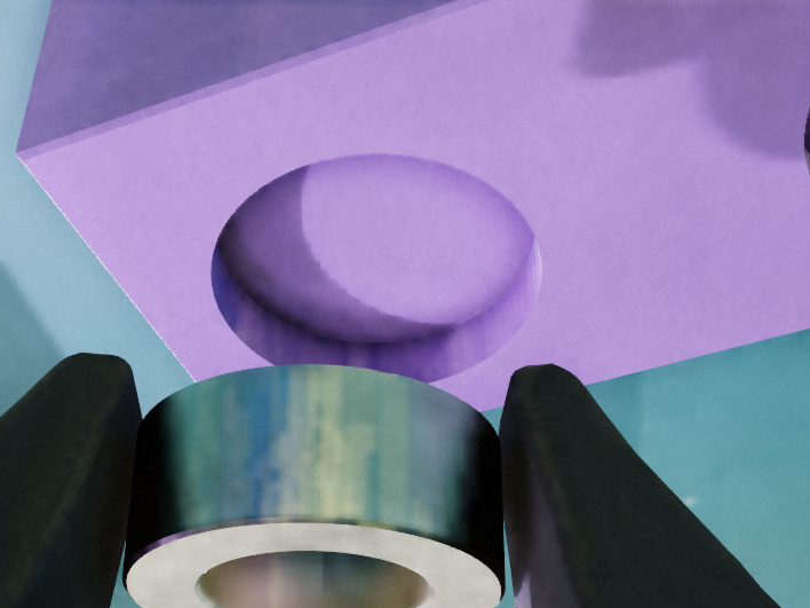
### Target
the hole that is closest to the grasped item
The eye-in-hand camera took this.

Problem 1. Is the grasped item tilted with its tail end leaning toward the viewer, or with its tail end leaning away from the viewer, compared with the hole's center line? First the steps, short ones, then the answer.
If it were straight, the grasped item would be seen about 53° from end-on
It's seen about 64° from end-on
Its tail end leans 64 - 53 = 11° away from the viewer, so its leading end points toward the viewer
Answer: away
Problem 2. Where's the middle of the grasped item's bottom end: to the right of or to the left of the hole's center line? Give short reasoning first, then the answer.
Leading end at (319, 451), hole at (376, 283)
Gap along the axis ≈ 28.5 mm
Pushed straight in, it lands at (325, 177)
Its miss has a component of 51.5 px to the left
Scale that way ≈ 11.56 px/mm
Offset = 51.5 / 11.56 = 4.5 mm
Answer: left
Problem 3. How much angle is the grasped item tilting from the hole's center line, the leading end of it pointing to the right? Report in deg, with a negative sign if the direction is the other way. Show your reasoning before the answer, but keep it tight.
Leading end at (319, 451)
10 mm back along its center line: (315, 588)
If it were straight, that would be at (317, 574)
The difference has a component of 3.1 px to the left
At about 15.34 px/mm, that's 3.1 / 15.34 = 0.2 mm
Its tail end leans asin(0.2 / 10) = 1° that way, so its leading end points to the right
Answer: 1
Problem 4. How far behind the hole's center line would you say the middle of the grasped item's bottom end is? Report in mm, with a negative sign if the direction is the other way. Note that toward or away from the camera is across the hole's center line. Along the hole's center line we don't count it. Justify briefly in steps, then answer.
Leading end at (319, 451), hole at (376, 283)
Gap along the axis ≈ 28.5 mm
Pushed straight in, it lands at (325, 177)
Its miss has a component of 105.3 px toward the viewer
Scale that way ≈ 8.55 px/mm
Offset = 105.3 / 8.55 = 12.3 mm
Answer: -12.3
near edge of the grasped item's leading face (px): (314, 361)
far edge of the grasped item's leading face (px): (324, 521)
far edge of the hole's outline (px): (374, 389)
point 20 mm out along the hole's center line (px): (379, 460)
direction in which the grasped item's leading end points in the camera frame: [0.01, -0.90, 0.44]
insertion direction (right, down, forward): [-0.02, -0.79, 0.61]
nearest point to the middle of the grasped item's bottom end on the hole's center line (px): (381, 548)
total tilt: 12°
